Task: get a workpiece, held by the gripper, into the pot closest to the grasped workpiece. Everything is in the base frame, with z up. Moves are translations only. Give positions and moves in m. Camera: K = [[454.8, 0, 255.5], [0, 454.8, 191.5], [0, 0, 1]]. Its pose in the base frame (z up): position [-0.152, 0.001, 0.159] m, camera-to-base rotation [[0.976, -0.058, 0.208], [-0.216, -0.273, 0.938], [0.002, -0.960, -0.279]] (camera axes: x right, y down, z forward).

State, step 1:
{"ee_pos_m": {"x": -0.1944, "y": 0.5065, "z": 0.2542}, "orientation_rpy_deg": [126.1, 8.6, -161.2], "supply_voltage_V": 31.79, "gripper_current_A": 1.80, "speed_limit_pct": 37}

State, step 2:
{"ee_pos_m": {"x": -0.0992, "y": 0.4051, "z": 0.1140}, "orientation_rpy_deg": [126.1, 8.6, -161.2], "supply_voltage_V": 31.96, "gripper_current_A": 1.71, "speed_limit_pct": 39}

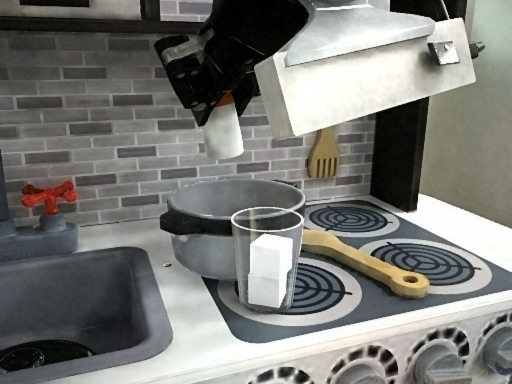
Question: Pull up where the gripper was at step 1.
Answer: {"x": -0.1944, "y": 0.5065, "z": 0.2542}

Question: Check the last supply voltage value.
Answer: 31.96 V

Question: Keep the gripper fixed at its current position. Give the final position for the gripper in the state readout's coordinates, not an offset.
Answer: {"x": -0.0992, "y": 0.4051, "z": 0.1140}
